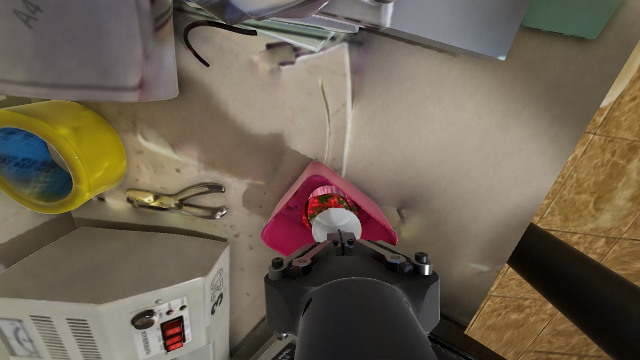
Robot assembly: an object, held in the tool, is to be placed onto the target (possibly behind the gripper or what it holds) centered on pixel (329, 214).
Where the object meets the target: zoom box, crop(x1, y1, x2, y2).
crop(290, 170, 390, 270)
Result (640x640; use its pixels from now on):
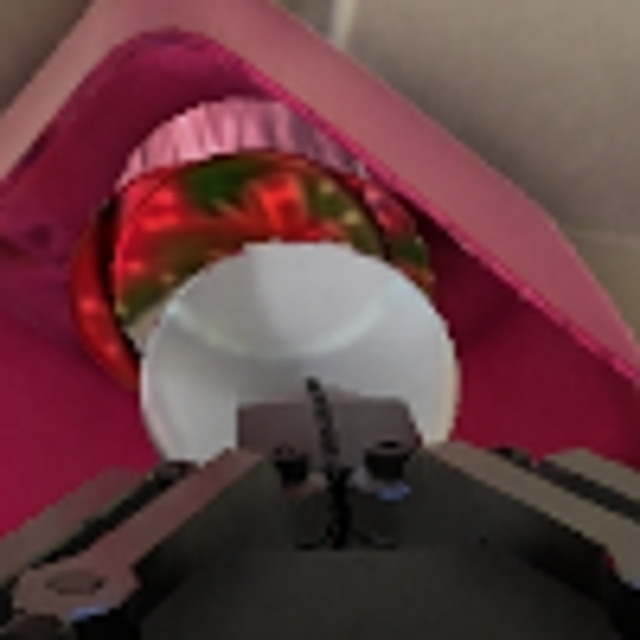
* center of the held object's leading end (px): (298, 385)
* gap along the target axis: 30 mm
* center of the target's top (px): (253, 282)
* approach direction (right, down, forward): [-0.01, -0.38, 0.92]
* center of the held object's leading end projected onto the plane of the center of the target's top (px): (285, 289)
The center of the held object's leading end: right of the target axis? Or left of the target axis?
right
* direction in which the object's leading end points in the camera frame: [0.02, -0.25, 0.97]
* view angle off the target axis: 32°
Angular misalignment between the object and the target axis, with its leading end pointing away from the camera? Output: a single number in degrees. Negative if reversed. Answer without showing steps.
8
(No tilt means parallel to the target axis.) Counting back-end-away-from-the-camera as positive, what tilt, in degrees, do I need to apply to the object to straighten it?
8 degrees
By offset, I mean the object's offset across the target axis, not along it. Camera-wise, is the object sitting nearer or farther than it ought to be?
farther
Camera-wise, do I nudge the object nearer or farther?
nearer
